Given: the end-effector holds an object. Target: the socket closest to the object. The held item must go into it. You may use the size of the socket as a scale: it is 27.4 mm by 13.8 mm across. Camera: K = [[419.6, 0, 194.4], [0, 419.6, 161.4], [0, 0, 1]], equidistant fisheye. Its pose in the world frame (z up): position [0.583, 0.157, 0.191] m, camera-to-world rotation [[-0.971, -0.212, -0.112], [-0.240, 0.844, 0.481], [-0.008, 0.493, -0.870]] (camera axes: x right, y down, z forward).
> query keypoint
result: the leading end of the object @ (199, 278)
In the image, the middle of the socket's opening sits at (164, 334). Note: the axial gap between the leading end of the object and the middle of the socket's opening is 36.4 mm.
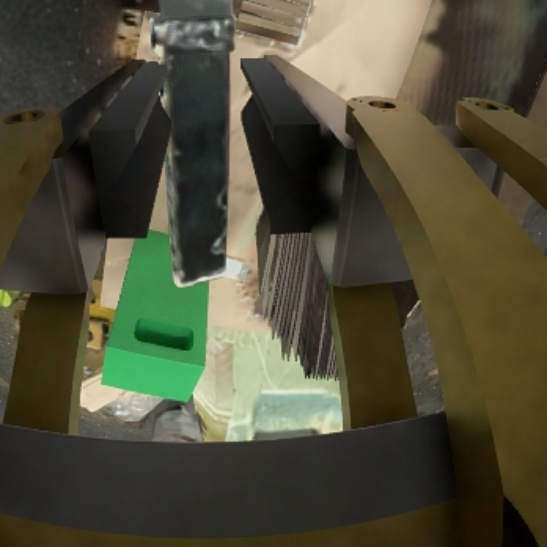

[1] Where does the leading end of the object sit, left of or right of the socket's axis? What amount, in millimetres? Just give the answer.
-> Right, 6 mm
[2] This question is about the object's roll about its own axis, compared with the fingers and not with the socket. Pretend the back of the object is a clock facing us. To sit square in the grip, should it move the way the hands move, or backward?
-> It should move the way the hands move, 19°.
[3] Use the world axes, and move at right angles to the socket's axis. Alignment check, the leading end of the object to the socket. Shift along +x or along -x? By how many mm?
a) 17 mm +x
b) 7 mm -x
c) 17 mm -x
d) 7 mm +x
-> d
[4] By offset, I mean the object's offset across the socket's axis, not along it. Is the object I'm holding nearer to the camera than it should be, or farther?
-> It's farther than it should be.
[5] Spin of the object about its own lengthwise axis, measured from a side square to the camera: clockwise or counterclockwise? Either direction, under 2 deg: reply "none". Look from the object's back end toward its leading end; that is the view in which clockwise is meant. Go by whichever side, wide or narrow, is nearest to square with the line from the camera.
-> Counterclockwise
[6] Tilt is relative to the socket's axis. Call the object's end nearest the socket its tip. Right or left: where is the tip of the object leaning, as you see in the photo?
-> right
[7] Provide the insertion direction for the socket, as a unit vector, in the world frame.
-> [0.00, 1.00, 0.00]
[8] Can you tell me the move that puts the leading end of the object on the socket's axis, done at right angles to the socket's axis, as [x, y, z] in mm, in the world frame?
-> [7.2, 0.0, 3.4]
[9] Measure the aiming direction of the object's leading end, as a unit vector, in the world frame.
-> [-0.26, 0.96, 0.03]
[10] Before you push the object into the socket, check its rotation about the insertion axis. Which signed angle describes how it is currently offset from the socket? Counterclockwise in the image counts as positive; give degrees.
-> +21°
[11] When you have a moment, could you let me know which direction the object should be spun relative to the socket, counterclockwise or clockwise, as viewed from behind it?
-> Clockwise
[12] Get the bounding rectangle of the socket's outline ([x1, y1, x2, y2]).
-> [134, 318, 193, 350]
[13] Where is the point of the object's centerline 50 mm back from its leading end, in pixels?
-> (197, 171)
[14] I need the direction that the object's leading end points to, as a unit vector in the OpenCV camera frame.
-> [0.02, 0.88, 0.47]
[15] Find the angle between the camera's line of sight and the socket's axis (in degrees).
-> 38 deg
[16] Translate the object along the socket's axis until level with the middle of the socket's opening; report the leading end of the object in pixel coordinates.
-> (180, 331)
